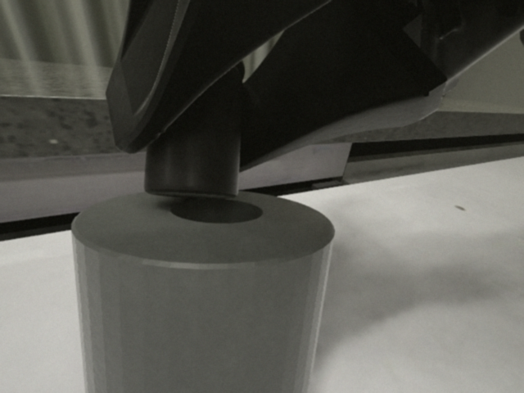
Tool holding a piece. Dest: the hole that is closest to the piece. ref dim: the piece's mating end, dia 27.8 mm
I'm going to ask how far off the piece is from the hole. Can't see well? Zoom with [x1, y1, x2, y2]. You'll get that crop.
[60, 20, 300, 260]
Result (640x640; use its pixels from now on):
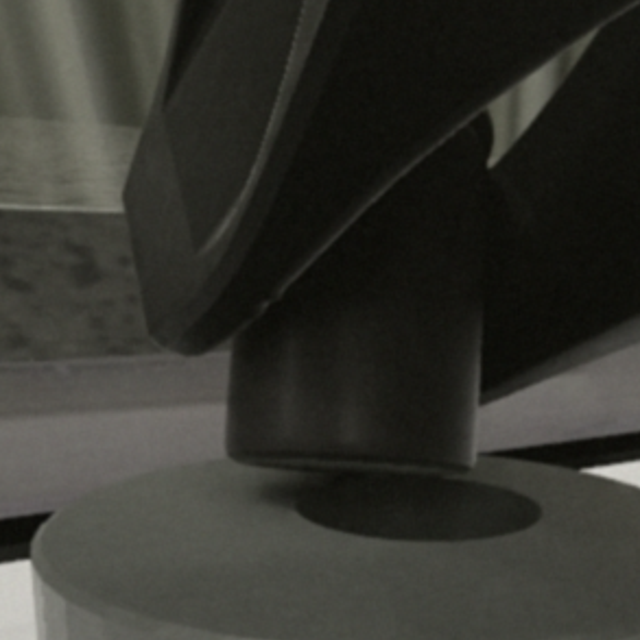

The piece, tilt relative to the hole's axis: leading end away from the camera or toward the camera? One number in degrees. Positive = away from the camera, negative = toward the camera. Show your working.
If it were straight, the piece would be seen about 78° from end-on
It's seen about 93° from end-on
Its back end leans 93 - 78 = 15° away from the camera, so its leading end points toward the camera
So: -15

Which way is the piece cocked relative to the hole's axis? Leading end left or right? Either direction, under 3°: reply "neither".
neither
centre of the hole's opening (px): (423, 502)
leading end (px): (356, 469)
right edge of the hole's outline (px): (539, 505)
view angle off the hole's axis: 75°
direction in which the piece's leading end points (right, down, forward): [-0.04, 1.00, -0.07]
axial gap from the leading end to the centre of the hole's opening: 3.4 mm
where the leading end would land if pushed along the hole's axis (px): (355, 497)
